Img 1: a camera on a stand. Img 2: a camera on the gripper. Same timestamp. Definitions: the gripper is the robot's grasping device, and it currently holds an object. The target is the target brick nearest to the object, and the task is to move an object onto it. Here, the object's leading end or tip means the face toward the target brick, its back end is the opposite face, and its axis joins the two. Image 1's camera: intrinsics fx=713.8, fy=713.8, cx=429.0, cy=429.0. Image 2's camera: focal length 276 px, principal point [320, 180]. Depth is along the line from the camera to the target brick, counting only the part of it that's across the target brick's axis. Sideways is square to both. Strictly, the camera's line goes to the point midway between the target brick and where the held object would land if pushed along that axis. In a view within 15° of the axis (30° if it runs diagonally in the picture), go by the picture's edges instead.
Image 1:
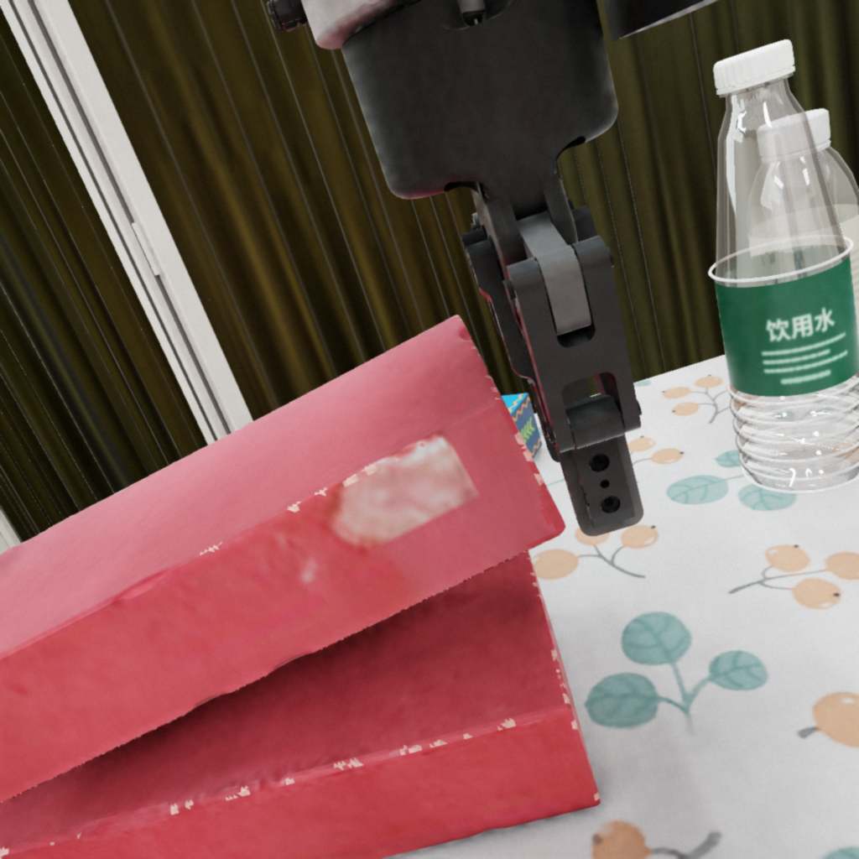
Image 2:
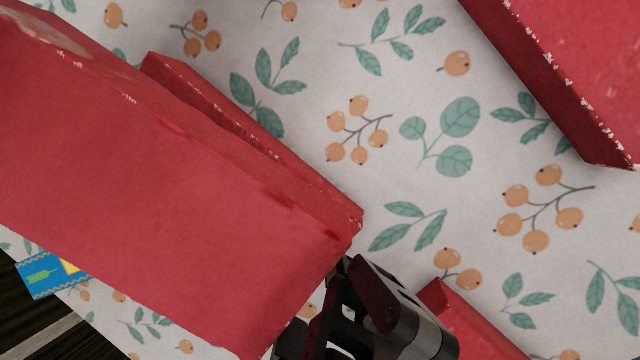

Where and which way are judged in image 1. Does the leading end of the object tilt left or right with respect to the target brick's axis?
right
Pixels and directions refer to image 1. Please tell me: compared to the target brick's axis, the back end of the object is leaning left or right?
left
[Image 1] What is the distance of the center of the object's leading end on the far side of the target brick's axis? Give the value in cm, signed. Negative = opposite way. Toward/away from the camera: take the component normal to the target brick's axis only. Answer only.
-0.96
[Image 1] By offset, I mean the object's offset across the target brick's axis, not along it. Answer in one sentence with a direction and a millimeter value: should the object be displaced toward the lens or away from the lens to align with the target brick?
It should be displaced 9.6 mm away from the lens.
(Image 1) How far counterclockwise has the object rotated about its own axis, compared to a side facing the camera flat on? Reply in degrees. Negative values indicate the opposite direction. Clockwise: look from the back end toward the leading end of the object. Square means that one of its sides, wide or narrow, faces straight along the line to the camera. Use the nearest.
-26
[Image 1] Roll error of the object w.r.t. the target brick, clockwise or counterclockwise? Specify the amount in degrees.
counterclockwise, 3 degrees
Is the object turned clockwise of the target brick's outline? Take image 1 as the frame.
No.
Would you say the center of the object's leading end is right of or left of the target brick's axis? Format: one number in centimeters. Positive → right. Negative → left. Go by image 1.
1.08
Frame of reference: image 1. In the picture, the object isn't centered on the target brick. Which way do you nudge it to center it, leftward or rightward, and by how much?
Leftward, 10.8 mm
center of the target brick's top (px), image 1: [271, 678]
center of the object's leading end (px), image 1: [259, 591]
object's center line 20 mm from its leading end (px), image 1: [231, 553]
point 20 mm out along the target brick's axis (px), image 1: [252, 641]
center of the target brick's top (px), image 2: [218, 186]
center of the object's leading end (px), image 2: [173, 182]
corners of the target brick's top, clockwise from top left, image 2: [147, 47], [363, 227], [283, 314], [94, 152]
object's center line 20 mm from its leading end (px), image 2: [156, 191]
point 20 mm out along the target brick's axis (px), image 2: [205, 191]
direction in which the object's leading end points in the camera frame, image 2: [0.06, -0.27, 0.96]
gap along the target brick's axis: 4.39 cm
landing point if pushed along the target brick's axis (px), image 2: [208, 173]
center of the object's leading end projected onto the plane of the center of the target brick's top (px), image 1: [300, 676]
